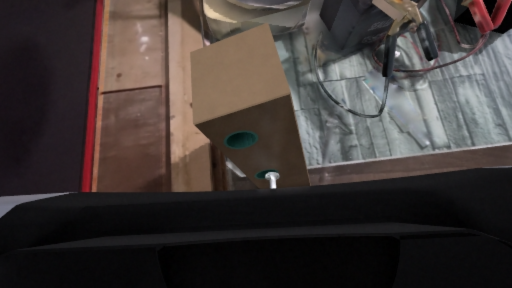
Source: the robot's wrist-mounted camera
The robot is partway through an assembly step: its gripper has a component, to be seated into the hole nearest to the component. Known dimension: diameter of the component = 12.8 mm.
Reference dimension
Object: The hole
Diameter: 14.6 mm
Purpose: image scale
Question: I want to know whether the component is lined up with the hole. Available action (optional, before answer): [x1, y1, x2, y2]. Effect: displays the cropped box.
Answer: [240, 140, 340, 240]
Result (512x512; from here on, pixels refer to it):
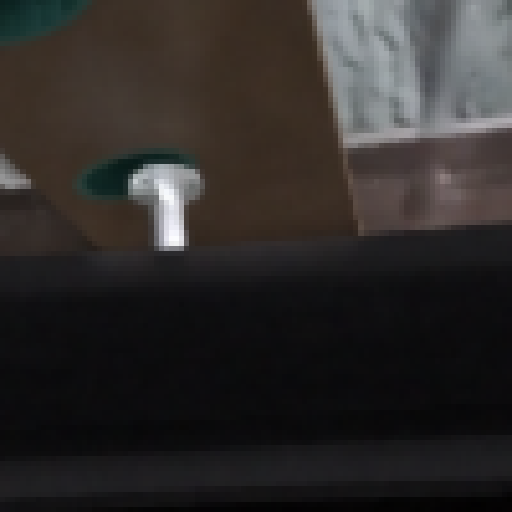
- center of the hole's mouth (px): (135, 175)
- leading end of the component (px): (164, 181)
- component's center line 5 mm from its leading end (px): (167, 214)
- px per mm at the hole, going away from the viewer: 2.5
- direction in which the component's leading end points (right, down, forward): [-0.02, -0.81, 0.58]
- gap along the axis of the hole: 2 mm
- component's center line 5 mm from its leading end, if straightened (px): (172, 215)
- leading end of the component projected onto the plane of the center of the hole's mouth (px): (162, 168)
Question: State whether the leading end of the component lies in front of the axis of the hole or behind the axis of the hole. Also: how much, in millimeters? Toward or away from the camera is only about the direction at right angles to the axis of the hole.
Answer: 0 mm
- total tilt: 10.8°
